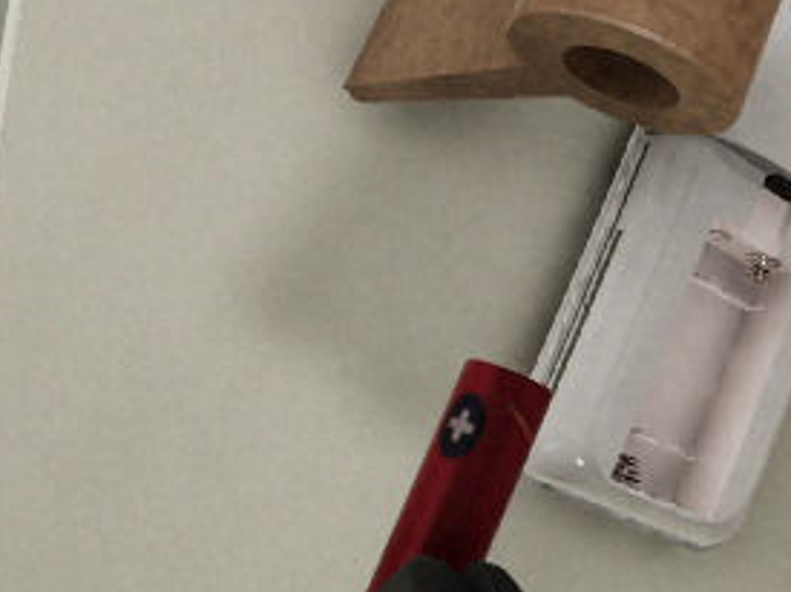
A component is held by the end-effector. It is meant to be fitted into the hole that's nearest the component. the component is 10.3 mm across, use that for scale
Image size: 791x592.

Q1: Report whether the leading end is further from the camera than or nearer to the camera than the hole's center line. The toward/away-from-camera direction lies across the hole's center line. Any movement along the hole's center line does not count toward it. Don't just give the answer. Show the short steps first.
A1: Leading end at [514, 365], hole at [620, 78]
Gap along the axis ≈ 32.6 mm
Pushed straight in, it lands at [626, 98]
Its miss has a component of 16.0 px further from the camera
Scale that way ≈ 3.1 px/mm
Offset = 16.0 / 3.1 = 5.2 mm
=> further
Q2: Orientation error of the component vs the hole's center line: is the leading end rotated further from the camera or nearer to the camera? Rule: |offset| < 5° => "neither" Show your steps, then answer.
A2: If it were straight, the component would be seen about 85° from end-on
It's seen about 83° from end-on
Its tail end leans 85 - 83 = 2° nearer to the camera, so its leading end points further from the camera
=> neither
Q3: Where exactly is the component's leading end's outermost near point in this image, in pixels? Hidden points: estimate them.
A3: [517, 359]
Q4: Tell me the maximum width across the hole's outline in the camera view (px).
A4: 126 px
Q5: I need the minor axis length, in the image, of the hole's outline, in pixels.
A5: 45 px
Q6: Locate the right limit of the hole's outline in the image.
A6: [679, 102]
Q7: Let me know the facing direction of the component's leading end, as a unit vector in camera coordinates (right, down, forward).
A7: [0.38, -0.86, 0.33]
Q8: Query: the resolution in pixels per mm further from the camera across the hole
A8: 3.2
